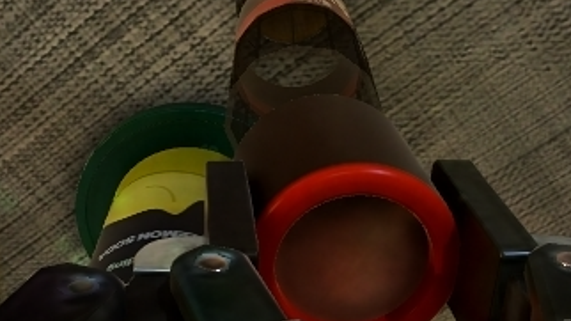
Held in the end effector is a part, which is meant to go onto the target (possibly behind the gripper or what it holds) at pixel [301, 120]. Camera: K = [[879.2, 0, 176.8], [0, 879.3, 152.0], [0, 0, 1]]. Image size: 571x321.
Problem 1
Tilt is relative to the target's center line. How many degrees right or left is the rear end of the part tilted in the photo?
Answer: 5° right.
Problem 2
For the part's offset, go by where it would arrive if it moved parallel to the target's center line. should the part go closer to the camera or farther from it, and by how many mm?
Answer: closer to the camera, 12.4 mm
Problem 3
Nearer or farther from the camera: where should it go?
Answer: nearer
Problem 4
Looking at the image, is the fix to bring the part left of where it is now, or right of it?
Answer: The fix is to bring it left.
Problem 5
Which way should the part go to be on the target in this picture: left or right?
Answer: left
